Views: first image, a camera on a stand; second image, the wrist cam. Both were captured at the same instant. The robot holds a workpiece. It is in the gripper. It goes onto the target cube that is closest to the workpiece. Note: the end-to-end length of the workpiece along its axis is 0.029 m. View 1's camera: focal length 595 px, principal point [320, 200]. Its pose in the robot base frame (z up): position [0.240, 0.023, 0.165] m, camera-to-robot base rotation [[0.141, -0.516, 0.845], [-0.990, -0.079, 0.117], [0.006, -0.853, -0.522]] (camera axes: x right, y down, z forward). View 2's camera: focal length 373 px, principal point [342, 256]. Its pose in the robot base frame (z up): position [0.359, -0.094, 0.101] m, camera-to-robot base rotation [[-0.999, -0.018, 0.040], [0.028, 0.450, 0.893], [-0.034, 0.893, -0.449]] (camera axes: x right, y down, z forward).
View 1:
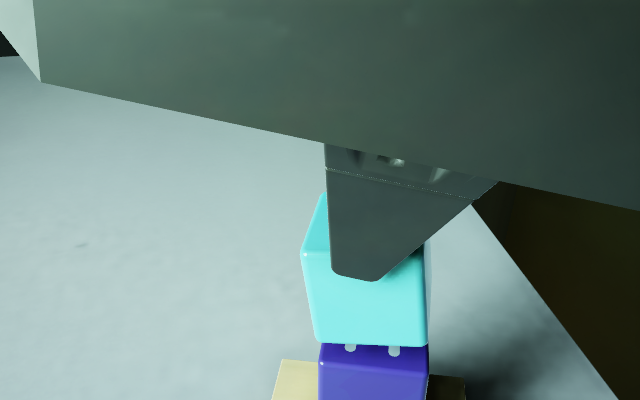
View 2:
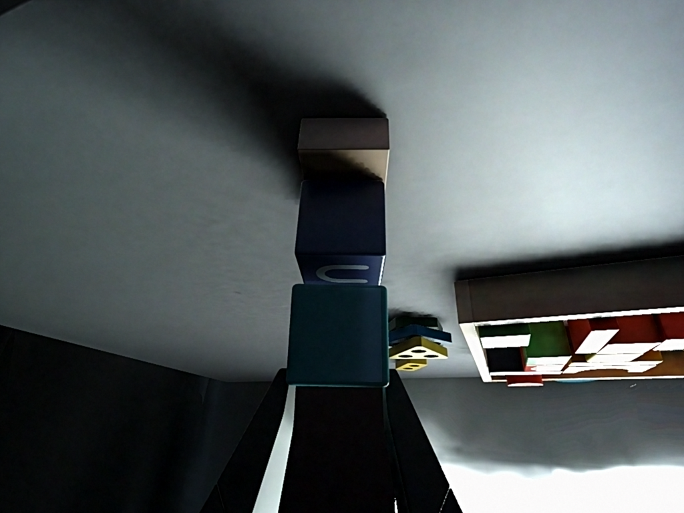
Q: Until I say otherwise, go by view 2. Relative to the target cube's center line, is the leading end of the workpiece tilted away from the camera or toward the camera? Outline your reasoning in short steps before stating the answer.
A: If it were straight, the workpiece would be seen about 69° from end-on
It's seen about 77° from end-on
Its back end leans 77 - 69 = 8° away from the camera, so its leading end points toward the camera
=> toward
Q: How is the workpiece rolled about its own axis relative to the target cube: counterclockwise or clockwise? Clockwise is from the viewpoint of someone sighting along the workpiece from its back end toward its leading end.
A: clockwise
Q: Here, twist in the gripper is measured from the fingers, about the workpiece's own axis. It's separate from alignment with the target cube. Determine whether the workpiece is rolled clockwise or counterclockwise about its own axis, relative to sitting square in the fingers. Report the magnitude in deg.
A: clockwise, 3°
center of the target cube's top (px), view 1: [376, 329]
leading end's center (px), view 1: [376, 308]
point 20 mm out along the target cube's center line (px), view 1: [380, 273]
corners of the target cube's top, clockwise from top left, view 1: [330, 290], [428, 300], [430, 376], [316, 363]
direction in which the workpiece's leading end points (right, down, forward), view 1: [0.13, 0.85, 0.51]
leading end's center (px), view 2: [339, 294]
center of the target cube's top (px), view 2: [341, 273]
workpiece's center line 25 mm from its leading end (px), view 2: [337, 371]
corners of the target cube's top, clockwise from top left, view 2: [292, 253], [387, 255], [380, 290], [303, 288]
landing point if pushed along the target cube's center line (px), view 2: [340, 273]
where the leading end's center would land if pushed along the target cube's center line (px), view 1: [374, 328]
